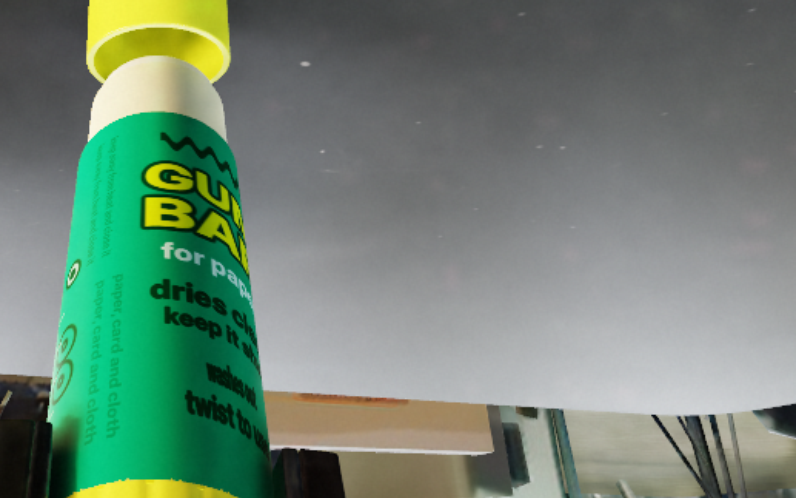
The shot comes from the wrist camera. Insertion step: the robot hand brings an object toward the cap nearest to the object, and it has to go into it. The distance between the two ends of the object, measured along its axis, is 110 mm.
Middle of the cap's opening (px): [158, 62]
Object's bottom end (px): [157, 104]
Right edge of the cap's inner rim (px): [223, 62]
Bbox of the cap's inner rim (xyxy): [93, 27, 222, 93]
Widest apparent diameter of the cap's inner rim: 129 px
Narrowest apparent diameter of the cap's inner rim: 66 px
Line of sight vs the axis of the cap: 59 deg
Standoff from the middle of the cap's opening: 10 mm
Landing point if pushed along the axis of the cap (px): [157, 63]
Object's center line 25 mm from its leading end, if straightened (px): [158, 217]
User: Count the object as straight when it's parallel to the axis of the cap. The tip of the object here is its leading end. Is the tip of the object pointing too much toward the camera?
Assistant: No
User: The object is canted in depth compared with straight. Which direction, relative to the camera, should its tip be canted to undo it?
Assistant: Toward the camera
